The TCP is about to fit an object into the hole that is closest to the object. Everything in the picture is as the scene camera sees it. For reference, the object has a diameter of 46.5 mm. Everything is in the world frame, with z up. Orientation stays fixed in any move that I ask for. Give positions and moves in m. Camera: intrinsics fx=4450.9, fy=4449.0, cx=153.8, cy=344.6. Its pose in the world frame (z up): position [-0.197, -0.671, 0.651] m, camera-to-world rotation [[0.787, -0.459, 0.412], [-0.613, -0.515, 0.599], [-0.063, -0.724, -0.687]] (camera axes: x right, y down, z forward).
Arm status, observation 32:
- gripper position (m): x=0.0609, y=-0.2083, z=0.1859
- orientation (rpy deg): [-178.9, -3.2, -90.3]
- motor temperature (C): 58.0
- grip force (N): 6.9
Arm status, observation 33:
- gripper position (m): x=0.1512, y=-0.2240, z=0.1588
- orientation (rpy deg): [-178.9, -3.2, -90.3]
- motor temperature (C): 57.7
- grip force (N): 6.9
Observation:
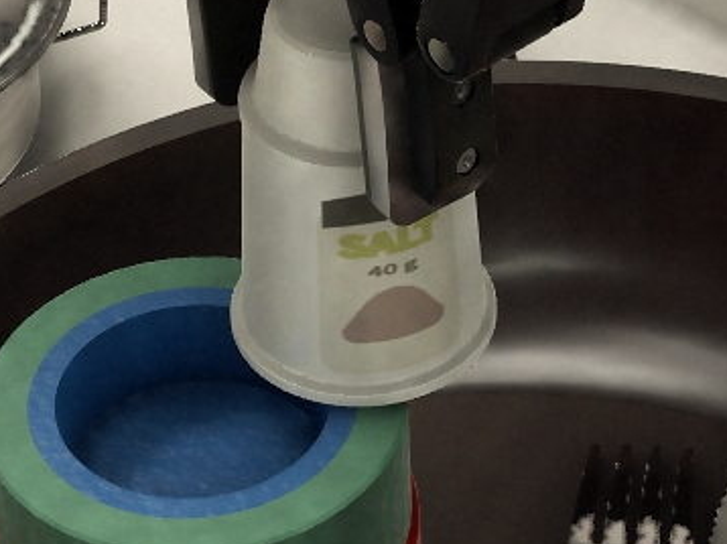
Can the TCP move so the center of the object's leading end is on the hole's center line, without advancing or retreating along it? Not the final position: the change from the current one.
x=-0.0348, y=0.0045, z=0.0000
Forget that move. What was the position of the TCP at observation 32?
x=0.0609, y=-0.2083, z=0.1859
